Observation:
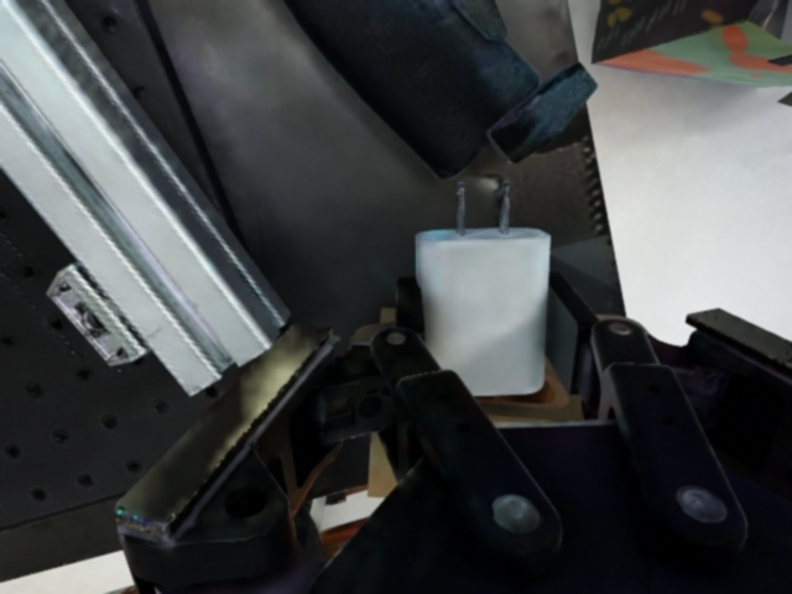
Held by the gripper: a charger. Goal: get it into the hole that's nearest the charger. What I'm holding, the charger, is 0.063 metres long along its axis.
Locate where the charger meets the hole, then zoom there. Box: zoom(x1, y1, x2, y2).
zoom(270, 100, 630, 460)
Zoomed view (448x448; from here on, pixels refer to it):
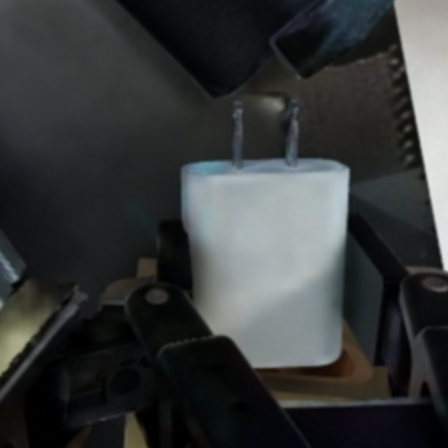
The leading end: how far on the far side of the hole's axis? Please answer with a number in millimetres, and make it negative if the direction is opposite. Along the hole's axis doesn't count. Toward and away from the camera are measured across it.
-10.5
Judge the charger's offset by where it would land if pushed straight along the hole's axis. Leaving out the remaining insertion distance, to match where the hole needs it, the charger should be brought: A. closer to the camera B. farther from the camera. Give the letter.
B
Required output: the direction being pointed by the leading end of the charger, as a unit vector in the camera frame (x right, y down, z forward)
[0.03, 0.97, 0.26]
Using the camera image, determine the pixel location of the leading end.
[261, 349]
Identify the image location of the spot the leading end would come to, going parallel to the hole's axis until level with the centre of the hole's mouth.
[258, 365]
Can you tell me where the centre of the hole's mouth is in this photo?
[279, 352]
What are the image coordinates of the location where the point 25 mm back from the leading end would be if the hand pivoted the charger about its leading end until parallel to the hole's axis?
[276, 257]
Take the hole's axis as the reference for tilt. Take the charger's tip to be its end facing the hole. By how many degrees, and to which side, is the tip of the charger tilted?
8° to the right
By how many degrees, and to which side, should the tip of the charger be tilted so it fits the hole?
8° to the left
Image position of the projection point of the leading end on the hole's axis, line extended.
[282, 336]
